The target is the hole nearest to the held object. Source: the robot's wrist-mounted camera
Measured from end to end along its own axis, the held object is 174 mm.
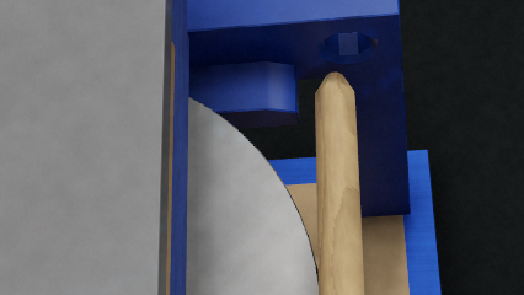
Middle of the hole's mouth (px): (348, 48)
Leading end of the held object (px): (334, 76)
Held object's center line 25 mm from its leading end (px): (337, 169)
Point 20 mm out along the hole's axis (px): (353, 135)
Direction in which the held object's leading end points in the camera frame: [0.05, -0.72, 0.69]
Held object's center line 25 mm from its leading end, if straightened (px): (340, 186)
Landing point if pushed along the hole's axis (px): (333, 66)
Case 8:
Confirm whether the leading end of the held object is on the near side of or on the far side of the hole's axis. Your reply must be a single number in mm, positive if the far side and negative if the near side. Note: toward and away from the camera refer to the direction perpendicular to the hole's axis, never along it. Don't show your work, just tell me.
6.9
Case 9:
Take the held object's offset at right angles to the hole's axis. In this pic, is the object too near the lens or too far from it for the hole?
Too far
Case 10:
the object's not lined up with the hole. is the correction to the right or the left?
to the right
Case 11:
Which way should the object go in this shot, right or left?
It should go right.
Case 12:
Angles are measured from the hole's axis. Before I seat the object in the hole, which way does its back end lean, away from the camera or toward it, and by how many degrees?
Toward the camera, by 14 degrees.
